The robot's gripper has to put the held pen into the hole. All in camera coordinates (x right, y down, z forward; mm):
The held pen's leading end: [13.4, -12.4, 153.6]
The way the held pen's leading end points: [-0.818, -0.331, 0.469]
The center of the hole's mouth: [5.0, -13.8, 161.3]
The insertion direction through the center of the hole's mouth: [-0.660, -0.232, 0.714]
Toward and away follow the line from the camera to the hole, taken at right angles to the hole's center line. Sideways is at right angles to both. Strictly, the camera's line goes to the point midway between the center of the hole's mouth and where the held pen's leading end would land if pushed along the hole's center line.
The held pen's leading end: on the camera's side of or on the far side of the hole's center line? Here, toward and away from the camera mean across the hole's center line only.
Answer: Far side
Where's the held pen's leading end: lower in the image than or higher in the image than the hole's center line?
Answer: Higher
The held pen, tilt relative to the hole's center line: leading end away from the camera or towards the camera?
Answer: Towards
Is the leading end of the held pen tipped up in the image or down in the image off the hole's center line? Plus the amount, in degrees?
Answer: Up, 5°
